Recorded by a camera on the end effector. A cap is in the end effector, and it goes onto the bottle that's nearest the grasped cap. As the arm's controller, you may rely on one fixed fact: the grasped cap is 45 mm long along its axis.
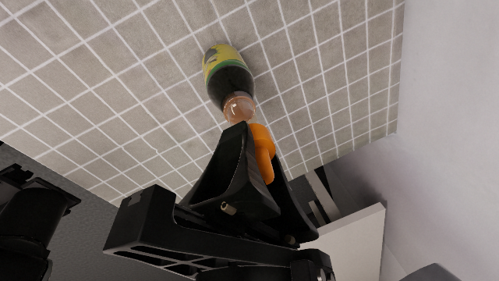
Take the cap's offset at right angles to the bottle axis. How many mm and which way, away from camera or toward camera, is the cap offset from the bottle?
1.9 mm toward the camera.

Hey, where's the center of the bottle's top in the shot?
x=240, y=112

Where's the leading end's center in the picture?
x=250, y=139

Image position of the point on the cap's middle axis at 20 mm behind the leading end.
x=257, y=156

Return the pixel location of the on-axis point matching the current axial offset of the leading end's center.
x=251, y=141

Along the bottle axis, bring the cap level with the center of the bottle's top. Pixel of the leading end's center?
x=240, y=111
